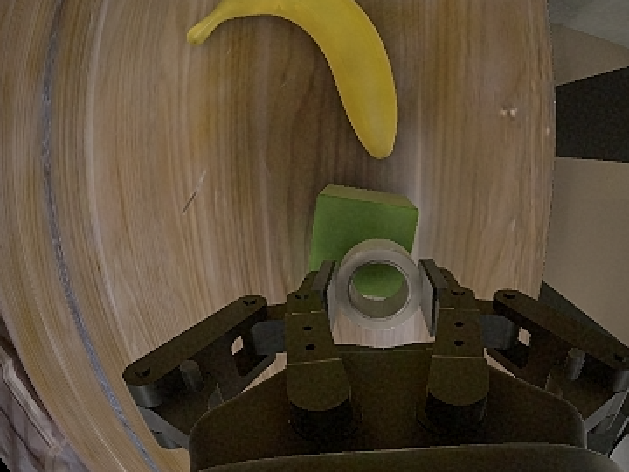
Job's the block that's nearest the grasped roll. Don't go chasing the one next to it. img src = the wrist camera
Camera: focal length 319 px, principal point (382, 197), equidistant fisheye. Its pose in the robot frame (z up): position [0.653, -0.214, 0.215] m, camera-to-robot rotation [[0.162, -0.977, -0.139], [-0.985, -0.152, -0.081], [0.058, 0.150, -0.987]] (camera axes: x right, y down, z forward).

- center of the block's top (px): (361, 250)
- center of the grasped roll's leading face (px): (377, 276)
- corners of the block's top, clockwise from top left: (317, 193), (420, 209), (402, 300), (306, 287)
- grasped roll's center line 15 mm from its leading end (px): (378, 285)
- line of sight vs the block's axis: 18 deg
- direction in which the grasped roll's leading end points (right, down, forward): [-0.04, -0.05, 1.00]
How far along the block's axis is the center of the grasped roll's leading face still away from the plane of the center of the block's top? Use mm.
Unclear from this far: about 5 to 23 mm. A closer look would settle it.
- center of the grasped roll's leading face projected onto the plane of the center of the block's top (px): (376, 268)
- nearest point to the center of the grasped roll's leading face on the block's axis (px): (361, 258)
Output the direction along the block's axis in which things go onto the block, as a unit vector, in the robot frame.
[0.00, 0.00, -1.00]
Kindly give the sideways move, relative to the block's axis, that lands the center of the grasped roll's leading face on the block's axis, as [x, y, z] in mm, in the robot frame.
[8.7, 9.8, 0.0]
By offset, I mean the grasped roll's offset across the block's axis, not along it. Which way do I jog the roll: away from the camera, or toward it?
toward
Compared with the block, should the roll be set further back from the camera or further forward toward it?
Further forward
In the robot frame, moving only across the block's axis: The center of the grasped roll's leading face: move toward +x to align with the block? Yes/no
yes
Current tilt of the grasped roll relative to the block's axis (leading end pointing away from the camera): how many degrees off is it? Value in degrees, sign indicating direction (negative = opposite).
6
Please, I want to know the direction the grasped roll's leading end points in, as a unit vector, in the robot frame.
[-0.10, -0.03, -0.99]
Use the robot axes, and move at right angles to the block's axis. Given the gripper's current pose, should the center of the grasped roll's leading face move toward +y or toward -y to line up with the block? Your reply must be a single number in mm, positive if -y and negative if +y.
-10
